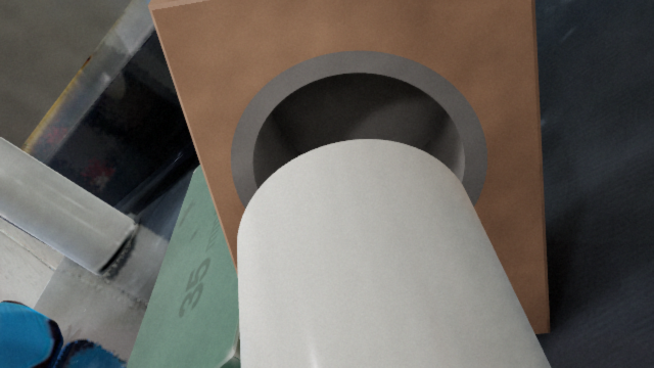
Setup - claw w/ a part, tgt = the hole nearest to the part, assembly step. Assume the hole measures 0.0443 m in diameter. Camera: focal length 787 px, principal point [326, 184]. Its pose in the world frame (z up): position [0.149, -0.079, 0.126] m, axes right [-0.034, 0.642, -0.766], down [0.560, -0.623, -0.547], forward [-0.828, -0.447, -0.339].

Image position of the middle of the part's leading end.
[356, 240]
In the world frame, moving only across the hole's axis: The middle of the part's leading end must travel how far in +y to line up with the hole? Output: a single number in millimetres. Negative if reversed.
-0.3
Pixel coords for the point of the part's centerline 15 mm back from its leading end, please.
[369, 293]
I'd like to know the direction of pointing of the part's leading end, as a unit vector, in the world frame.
[-0.99, -0.11, 0.10]
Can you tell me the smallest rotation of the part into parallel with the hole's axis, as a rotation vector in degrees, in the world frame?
[0, -6, -7]
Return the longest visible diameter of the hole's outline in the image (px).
211
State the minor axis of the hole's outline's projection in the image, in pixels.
177
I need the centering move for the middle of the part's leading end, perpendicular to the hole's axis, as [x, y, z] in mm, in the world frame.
[0.0, -0.3, -0.7]
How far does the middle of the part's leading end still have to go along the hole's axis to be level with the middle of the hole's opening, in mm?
25.2 mm
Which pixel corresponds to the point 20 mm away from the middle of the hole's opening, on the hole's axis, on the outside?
[358, 226]
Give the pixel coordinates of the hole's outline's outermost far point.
[357, 251]
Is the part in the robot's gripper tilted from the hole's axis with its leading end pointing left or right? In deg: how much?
9 degrees left
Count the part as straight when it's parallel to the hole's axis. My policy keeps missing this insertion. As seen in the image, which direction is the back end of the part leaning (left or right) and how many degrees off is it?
Right, 9 degrees
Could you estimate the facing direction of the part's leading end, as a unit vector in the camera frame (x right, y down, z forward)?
[-0.12, -0.54, 0.84]
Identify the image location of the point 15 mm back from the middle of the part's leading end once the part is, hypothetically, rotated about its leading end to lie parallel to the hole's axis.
[355, 295]
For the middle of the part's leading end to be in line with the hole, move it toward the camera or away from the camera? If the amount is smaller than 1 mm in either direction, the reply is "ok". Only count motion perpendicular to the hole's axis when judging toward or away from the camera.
ok
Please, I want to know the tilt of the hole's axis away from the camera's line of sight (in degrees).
33
